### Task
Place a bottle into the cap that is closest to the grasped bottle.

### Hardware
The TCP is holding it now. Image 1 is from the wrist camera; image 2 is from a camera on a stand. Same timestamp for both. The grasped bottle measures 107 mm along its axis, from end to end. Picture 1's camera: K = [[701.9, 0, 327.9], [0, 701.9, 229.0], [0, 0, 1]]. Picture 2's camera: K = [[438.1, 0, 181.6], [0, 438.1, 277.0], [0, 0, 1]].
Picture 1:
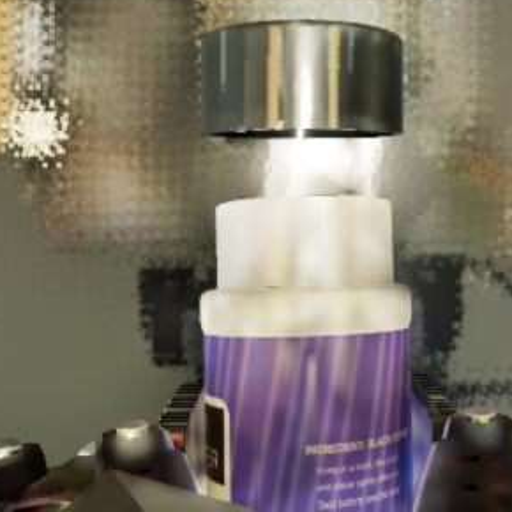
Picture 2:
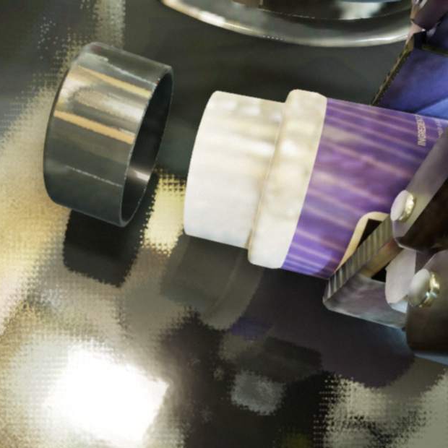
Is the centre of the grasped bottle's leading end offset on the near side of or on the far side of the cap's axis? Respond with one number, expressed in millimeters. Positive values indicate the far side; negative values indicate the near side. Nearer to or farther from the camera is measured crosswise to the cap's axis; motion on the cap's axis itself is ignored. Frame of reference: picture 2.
-1
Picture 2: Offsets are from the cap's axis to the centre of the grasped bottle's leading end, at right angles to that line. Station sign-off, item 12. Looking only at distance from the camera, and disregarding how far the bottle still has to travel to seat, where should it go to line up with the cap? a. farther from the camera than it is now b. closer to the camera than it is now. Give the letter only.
a
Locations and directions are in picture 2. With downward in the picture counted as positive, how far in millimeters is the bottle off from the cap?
-1 mm
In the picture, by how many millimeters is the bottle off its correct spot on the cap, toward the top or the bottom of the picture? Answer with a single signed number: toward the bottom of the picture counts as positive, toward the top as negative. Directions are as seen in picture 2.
-1 mm
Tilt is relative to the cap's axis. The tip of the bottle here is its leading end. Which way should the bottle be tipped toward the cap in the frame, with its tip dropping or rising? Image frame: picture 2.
rising
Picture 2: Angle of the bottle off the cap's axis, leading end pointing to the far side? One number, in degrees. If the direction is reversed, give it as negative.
7
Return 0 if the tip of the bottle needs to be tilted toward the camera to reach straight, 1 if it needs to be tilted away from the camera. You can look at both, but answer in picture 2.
0
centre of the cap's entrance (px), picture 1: (303, 134)
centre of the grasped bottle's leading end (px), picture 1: (303, 205)
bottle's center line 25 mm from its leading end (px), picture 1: (306, 319)
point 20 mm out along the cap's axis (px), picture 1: (303, 224)
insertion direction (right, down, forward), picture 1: [0.00, -1.00, -0.09]
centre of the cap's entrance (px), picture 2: (147, 151)
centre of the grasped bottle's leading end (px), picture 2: (201, 165)
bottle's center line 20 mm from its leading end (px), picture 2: (274, 181)
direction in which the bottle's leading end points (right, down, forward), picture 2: [-0.96, -0.25, 0.14]
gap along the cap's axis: 16 mm
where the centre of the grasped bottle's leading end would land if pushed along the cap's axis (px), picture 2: (148, 146)
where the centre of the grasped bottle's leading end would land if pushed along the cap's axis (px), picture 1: (303, 134)
